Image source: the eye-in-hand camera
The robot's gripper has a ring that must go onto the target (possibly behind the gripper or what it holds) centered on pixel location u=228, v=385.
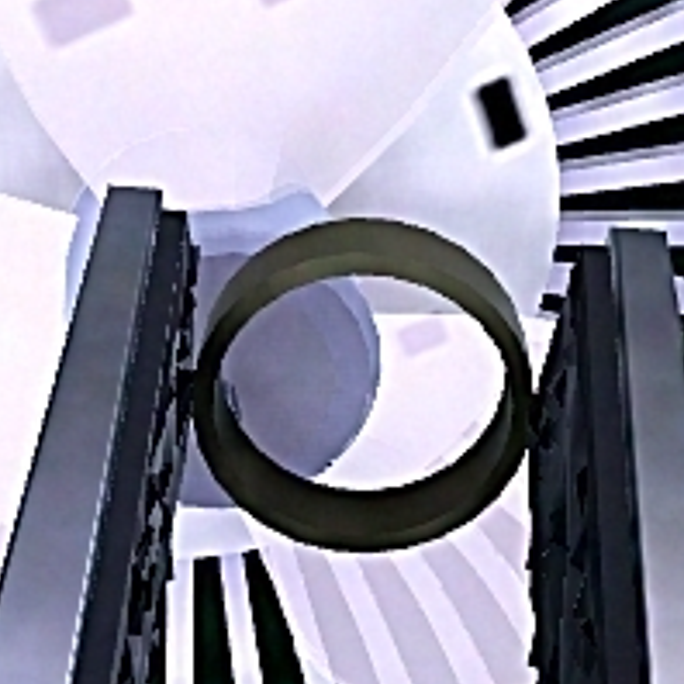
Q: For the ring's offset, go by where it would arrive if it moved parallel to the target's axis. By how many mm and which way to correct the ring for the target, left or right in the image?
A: 12 mm left
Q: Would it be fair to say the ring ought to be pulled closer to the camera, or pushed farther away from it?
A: pushed
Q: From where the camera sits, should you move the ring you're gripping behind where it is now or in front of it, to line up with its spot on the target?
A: Behind
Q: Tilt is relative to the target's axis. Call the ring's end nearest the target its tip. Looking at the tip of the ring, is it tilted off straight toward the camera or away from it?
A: Away
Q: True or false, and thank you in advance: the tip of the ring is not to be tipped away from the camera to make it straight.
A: True
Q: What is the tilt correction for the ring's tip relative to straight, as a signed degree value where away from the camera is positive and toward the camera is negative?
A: -4°
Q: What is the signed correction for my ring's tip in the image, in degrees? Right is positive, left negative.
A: -11°
